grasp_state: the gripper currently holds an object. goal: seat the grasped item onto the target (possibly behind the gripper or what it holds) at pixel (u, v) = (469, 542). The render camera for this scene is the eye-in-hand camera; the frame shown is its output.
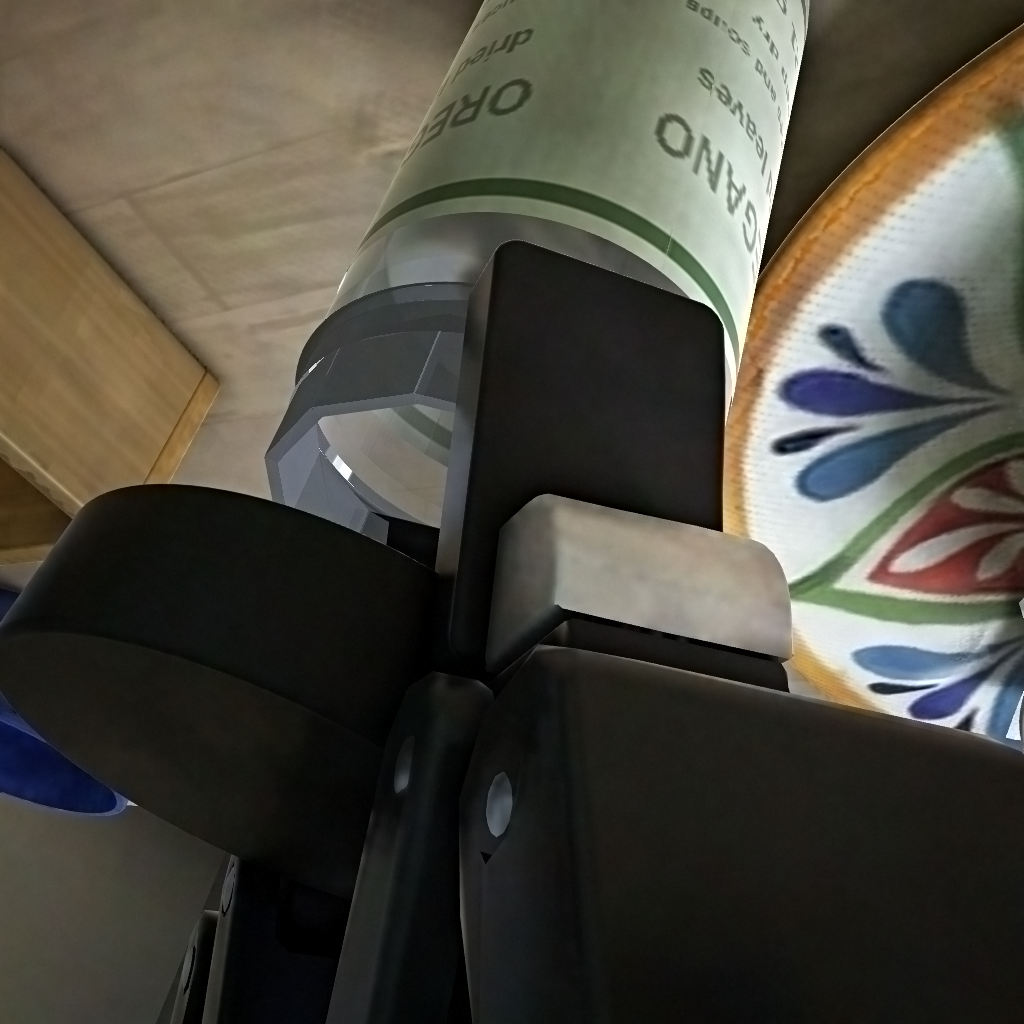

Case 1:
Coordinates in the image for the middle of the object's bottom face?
[326, 659]
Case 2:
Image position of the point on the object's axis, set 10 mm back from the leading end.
[277, 757]
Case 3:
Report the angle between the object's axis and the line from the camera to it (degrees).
68
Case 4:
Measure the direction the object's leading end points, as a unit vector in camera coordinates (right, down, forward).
[0.34, -0.77, 0.54]
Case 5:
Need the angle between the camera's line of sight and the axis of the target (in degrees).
58
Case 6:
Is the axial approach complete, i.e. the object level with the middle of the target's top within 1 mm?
No
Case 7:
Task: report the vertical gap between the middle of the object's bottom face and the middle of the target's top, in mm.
18.9
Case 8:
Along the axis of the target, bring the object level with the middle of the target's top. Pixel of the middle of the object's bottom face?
[391, 497]
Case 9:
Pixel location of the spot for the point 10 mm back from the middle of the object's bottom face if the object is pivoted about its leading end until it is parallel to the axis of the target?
[287, 759]
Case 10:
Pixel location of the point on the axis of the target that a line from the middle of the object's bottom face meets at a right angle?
[414, 704]
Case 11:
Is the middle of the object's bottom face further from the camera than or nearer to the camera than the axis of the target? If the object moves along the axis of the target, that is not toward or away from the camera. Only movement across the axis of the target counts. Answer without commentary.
Nearer
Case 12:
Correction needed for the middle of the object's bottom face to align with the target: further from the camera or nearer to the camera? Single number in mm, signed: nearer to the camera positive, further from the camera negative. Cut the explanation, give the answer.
-3.0
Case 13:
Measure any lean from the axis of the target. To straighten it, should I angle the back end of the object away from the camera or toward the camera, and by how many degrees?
Toward the camera, 2 degrees
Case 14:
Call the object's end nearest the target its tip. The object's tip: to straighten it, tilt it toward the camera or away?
Away, by 2°.
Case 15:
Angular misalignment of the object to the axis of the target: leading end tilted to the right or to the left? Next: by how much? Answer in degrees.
5° right
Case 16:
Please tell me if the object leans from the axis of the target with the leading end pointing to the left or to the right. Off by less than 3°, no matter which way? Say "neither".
Right
